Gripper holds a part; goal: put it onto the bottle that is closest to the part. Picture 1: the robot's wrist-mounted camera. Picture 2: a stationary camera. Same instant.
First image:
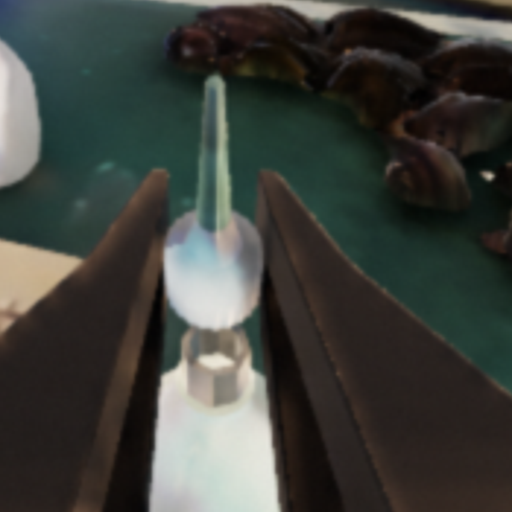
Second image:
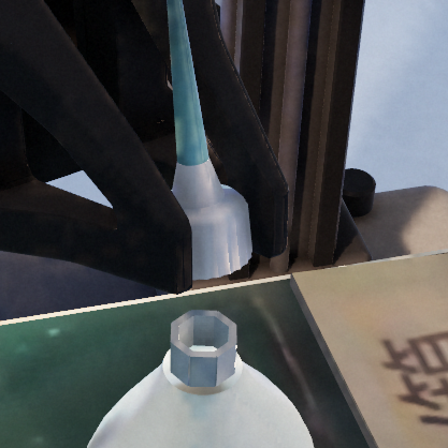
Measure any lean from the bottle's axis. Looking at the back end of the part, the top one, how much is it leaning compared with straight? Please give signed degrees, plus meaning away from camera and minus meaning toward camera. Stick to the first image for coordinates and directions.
-15°

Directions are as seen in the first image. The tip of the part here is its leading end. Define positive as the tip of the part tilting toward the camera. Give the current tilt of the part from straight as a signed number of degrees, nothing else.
-15

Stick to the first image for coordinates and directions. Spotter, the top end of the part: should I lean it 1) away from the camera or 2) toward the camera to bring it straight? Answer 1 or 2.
1

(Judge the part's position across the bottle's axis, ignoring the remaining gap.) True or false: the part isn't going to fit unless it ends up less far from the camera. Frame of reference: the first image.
False
